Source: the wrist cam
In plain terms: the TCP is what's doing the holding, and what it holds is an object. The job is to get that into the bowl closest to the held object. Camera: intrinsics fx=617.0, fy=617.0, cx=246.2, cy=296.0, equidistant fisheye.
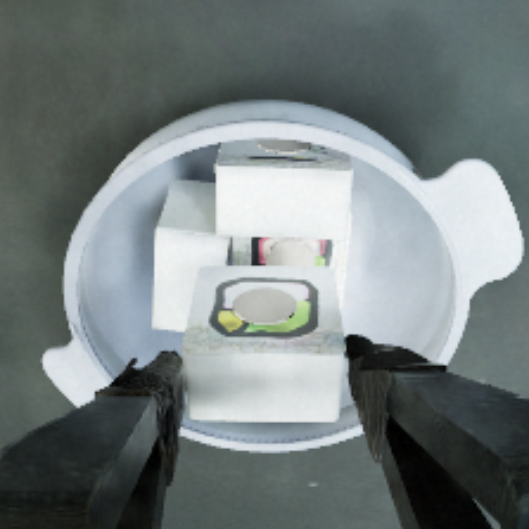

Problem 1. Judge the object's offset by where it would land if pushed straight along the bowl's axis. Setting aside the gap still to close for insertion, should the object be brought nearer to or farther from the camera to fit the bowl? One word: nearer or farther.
farther
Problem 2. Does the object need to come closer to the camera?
No.
